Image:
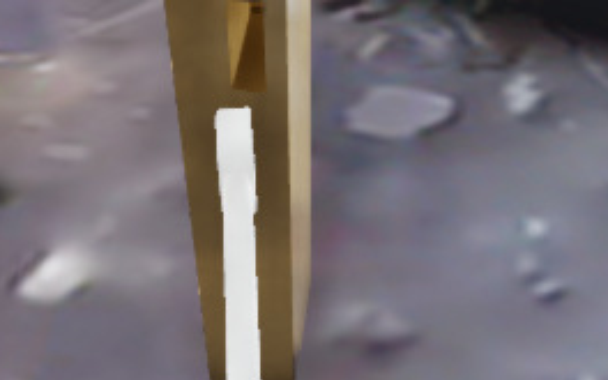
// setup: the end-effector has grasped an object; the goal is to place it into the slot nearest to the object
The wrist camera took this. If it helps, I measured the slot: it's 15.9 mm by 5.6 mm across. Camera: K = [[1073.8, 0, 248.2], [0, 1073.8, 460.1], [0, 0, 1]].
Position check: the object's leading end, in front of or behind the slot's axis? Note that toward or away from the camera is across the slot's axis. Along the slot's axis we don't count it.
Behind
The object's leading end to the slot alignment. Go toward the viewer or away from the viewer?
Toward
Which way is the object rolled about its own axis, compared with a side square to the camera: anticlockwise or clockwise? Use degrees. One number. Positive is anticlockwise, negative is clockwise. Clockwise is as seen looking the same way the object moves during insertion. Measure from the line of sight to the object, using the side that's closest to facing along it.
2
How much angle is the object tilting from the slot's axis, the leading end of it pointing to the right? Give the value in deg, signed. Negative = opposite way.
-9
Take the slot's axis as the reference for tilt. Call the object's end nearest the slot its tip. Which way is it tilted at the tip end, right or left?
left
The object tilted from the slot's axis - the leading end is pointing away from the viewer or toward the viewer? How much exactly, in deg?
Away, 2°
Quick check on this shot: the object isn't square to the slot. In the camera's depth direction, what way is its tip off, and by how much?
Away from the camera, 2°
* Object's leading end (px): (235, 129)
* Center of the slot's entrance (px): (246, 47)
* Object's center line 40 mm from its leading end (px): (242, 323)
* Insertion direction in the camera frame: [0.14, -0.82, 0.55]
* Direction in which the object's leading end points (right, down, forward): [-0.03, -0.83, 0.56]
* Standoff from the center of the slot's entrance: 11.7 mm
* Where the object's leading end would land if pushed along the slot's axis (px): (246, 82)
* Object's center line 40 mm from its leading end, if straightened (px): (191, 322)
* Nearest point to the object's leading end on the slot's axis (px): (235, 95)
